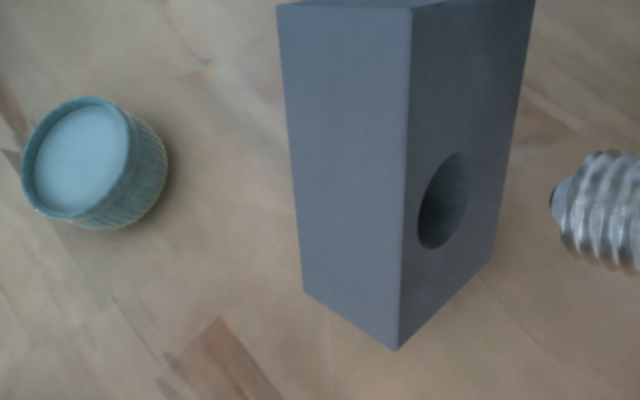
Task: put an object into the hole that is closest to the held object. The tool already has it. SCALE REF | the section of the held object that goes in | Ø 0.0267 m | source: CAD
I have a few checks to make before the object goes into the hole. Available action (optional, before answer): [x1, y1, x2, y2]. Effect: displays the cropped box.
[340, 30, 640, 330]
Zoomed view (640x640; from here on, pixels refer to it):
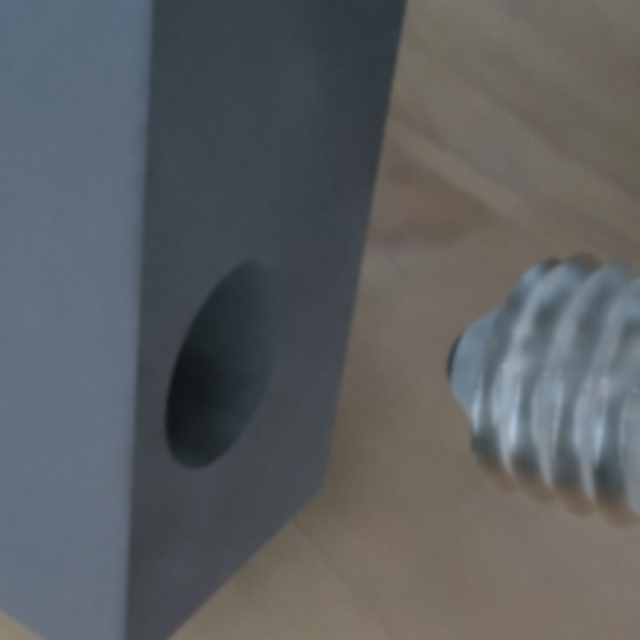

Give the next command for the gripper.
Swing the object's back end 5° down in the image and 10° away from the camera, pivoting on its leading end. Move the object 9.4 mm down in the image and 4.5 mm toward the camera. Then guide it straight in.

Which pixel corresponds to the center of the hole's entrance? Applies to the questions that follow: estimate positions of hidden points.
(228, 367)

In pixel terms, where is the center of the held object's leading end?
(458, 358)

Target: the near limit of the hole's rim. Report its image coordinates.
(177, 355)

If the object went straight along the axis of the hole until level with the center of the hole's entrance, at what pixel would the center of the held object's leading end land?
(267, 302)
